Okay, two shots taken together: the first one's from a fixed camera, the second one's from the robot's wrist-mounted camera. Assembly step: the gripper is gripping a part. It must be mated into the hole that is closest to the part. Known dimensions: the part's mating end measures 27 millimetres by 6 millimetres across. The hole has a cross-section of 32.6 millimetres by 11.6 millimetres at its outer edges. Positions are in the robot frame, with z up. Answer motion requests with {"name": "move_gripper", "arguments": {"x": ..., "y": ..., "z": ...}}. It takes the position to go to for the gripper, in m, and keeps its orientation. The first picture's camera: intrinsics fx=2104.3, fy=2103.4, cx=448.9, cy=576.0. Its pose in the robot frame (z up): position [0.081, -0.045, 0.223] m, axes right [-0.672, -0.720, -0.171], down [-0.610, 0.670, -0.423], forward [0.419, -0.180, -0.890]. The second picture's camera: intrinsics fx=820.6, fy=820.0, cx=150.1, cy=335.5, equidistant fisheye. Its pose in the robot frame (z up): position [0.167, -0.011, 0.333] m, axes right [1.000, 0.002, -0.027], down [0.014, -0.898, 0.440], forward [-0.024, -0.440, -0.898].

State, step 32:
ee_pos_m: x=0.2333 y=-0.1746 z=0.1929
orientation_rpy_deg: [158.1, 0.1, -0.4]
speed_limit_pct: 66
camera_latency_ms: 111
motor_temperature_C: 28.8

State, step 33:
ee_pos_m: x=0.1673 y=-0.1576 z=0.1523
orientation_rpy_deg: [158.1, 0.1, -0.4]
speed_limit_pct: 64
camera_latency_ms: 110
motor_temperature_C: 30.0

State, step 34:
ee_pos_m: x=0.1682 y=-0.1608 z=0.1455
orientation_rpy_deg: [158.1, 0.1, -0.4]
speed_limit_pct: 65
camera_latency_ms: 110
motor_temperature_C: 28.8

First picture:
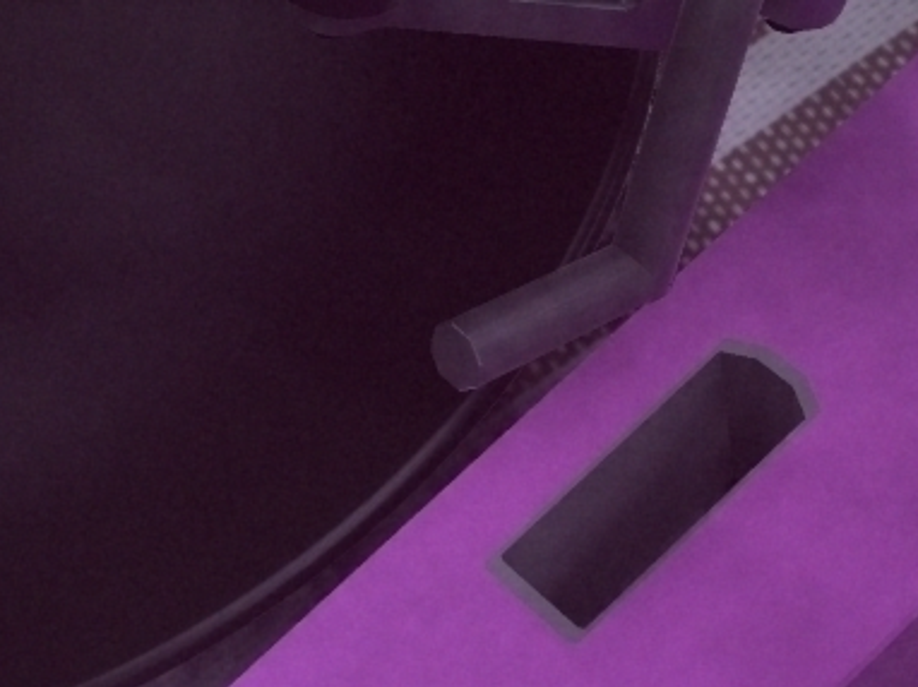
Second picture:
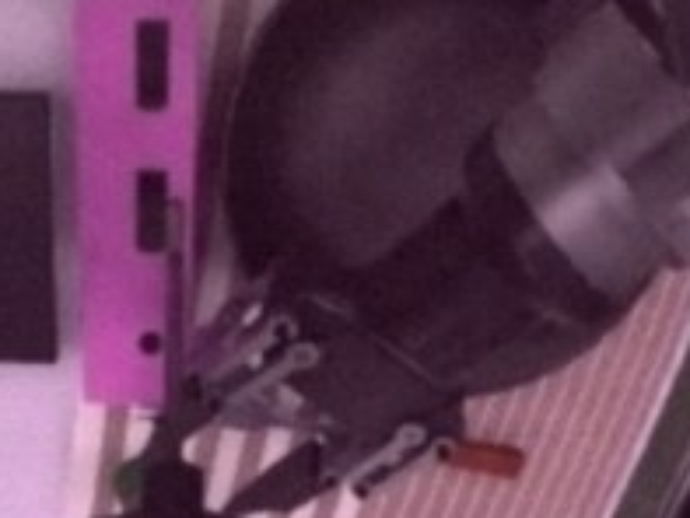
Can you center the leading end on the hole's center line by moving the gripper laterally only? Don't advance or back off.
{"name": "move_gripper", "arguments": {"x": 0.1593, "y": -0.1627, "z": 0.1455}}

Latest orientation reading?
[158.1, 0.1, -0.4]

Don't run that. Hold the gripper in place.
{"name": "move_gripper", "arguments": {"x": 0.1682, "y": -0.1608, "z": 0.1455}}
